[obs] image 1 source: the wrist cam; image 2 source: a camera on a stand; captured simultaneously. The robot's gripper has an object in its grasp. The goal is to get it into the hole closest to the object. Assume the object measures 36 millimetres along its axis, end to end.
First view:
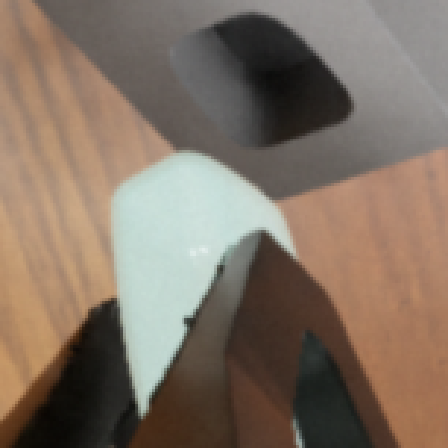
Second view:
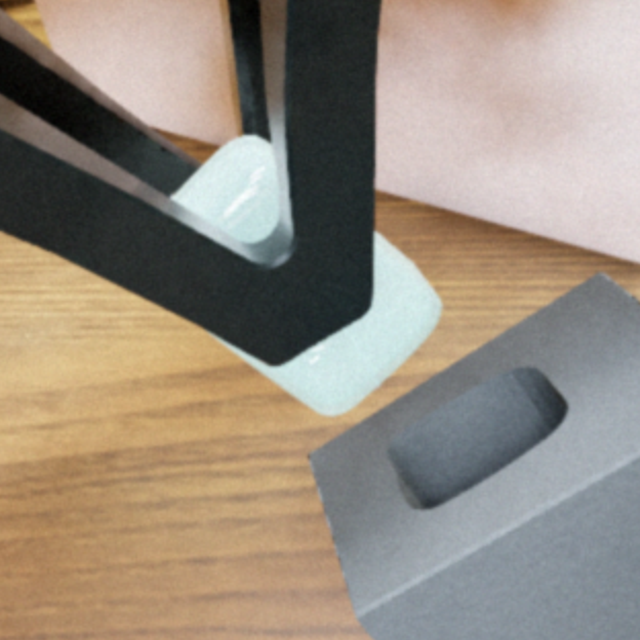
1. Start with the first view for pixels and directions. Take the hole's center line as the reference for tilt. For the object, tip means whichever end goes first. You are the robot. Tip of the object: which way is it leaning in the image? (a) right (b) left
b
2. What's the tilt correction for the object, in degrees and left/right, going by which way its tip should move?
16.2° right
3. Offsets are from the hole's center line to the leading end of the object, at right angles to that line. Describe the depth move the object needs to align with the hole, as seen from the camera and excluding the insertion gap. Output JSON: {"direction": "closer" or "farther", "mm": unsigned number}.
{"direction": "closer", "mm": 10.5}
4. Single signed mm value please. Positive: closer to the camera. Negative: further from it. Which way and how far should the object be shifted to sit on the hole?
10.5
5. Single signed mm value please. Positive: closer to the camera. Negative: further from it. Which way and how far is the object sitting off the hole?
-10.5
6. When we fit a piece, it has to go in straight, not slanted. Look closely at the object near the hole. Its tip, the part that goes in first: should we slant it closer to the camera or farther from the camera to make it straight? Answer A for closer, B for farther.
B
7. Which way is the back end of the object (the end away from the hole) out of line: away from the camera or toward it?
Away from the camera
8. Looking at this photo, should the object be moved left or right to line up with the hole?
It should be moved right.
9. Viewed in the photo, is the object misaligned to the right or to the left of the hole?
Left
